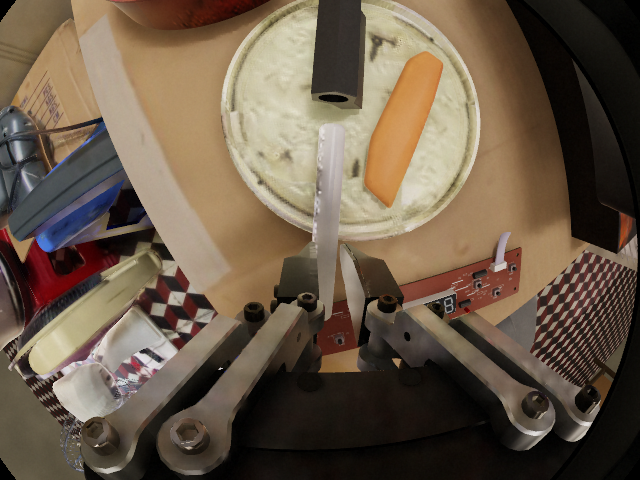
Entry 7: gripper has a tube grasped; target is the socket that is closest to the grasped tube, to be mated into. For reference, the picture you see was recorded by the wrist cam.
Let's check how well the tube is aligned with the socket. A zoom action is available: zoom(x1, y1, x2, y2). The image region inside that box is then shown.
zoom(250, 60, 430, 240)
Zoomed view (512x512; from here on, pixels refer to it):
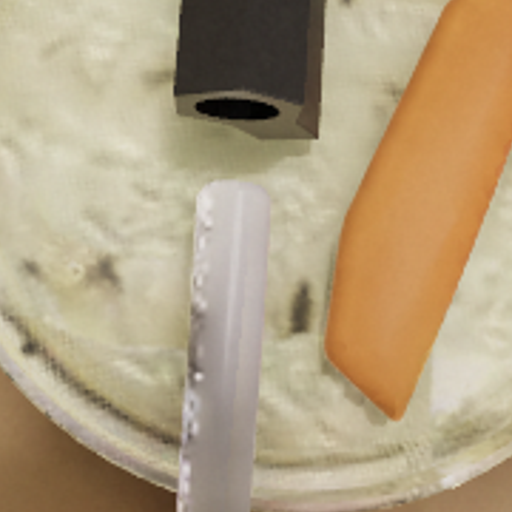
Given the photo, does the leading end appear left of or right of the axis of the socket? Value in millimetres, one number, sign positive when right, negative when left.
0.6
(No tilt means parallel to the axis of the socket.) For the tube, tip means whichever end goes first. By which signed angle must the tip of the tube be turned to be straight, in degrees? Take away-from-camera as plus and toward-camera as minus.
-4°
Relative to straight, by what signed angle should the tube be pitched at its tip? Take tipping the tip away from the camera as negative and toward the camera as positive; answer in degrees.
+4°
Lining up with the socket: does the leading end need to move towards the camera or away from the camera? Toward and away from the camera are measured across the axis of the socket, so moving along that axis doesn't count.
towards
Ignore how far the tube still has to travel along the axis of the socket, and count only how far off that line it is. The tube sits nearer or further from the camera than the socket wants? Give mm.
Further, 5.8 mm.
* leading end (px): (235, 187)
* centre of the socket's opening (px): (237, 109)
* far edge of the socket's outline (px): (236, 120)
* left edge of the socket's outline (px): (193, 107)
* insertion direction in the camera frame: [0.07, -0.96, -0.26]
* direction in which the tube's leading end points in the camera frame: [0.06, -0.98, -0.19]
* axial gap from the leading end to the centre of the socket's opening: 12.7 mm
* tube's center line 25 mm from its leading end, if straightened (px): (225, 328)
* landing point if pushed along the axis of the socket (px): (240, 118)
